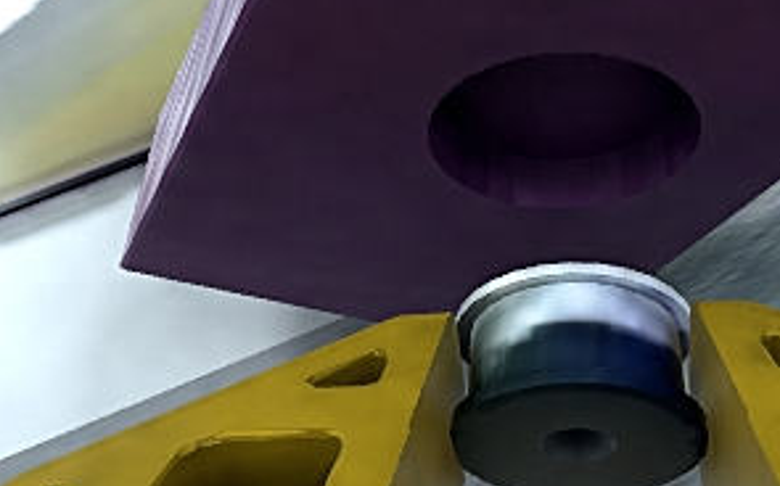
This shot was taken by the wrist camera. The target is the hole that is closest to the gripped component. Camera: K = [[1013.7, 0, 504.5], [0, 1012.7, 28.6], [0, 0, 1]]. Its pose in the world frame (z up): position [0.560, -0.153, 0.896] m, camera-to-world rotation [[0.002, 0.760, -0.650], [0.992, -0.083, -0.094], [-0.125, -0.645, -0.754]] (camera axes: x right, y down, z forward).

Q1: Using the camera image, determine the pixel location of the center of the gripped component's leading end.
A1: (573, 330)
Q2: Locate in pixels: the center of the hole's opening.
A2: (563, 138)
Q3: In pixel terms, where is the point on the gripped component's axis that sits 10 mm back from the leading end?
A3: (577, 436)
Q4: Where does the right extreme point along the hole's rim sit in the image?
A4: (701, 132)
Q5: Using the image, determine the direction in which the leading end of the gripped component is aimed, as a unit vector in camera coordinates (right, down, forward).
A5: [0.02, -0.69, 0.73]
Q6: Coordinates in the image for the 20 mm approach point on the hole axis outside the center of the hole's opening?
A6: (572, 324)
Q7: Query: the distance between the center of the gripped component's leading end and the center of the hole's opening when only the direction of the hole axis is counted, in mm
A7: 19.0
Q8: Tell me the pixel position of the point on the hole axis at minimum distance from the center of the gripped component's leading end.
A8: (572, 314)
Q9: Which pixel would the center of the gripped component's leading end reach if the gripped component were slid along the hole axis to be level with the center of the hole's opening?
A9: (565, 157)
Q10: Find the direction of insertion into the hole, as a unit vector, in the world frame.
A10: [-1.00, 0.00, 0.00]
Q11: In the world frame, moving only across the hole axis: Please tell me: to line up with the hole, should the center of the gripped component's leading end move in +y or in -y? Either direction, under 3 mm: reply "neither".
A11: neither
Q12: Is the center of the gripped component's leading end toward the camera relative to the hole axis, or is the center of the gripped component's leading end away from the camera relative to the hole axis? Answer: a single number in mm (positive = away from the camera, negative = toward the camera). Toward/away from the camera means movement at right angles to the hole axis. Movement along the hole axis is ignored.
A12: 3.5
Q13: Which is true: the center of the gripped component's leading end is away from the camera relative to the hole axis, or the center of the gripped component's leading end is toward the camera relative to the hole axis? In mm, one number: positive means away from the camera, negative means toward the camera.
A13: 3.5
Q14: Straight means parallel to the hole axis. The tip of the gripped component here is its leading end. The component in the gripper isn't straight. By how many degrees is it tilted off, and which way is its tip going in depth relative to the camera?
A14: 6°, tip away from the camera
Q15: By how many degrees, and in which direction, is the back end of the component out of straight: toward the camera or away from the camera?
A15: 6°, toward the camera
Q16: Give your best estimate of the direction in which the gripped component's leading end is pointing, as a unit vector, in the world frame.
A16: [-0.99, 0.01, -0.11]
